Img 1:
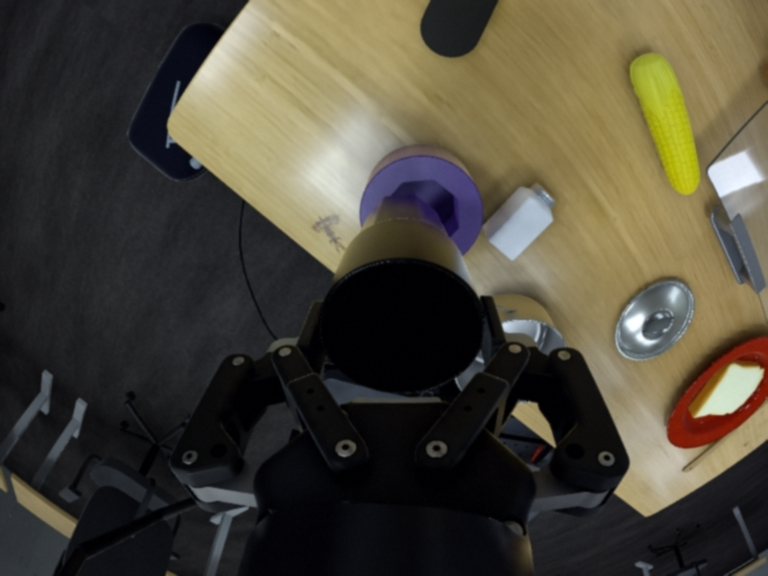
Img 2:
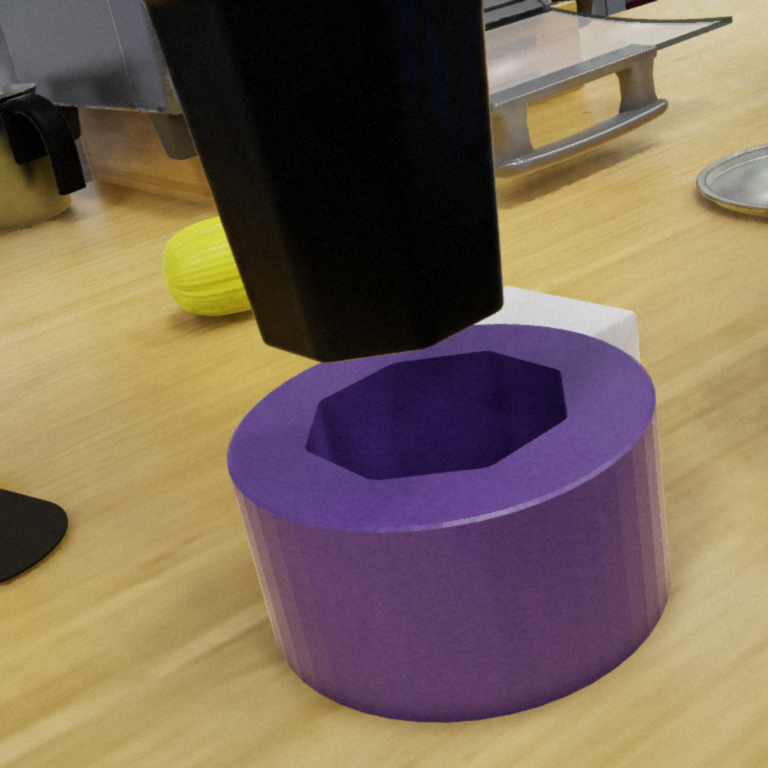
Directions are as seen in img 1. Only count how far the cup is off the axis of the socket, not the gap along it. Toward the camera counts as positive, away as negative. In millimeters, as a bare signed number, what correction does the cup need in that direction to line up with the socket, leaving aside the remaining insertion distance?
-4.1
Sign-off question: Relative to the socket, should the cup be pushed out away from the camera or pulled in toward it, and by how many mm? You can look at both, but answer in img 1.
Out away from the camera, 4.1 mm
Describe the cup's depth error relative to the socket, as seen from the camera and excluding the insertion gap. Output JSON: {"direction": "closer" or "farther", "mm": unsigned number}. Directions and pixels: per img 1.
{"direction": "closer", "mm": 4.1}
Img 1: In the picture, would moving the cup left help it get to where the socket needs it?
No
